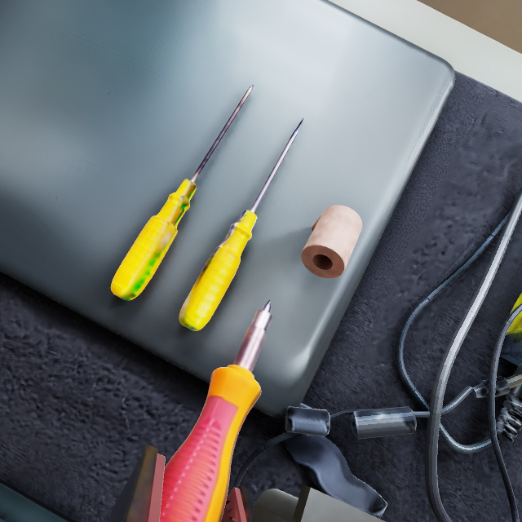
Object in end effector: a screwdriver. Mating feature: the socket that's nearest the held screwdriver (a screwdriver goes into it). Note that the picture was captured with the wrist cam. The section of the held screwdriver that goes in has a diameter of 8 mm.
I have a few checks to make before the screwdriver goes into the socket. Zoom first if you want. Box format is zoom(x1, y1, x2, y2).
zoom(210, 220, 350, 360)
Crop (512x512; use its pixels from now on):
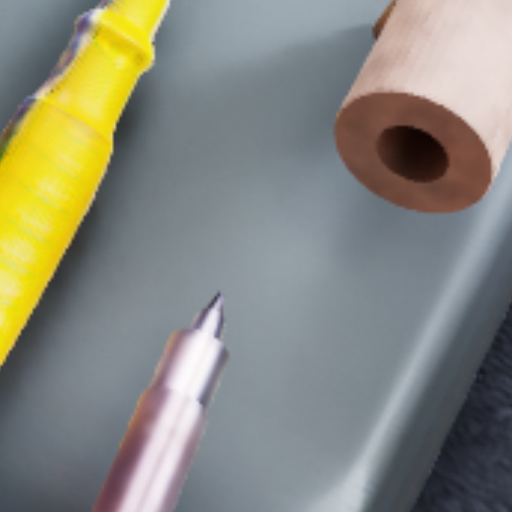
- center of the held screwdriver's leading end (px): x=221, y=293
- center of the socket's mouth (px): x=412, y=154
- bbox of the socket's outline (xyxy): [375, 125, 449, 182]
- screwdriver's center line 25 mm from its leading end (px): x=147, y=476
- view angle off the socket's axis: 48°
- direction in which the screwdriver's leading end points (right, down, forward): [0.33, -0.72, 0.60]
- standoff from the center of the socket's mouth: 26.5 mm
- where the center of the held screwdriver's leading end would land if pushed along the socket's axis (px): x=303, y=141

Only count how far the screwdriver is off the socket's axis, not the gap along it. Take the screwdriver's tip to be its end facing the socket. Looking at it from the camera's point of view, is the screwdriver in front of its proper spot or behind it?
behind
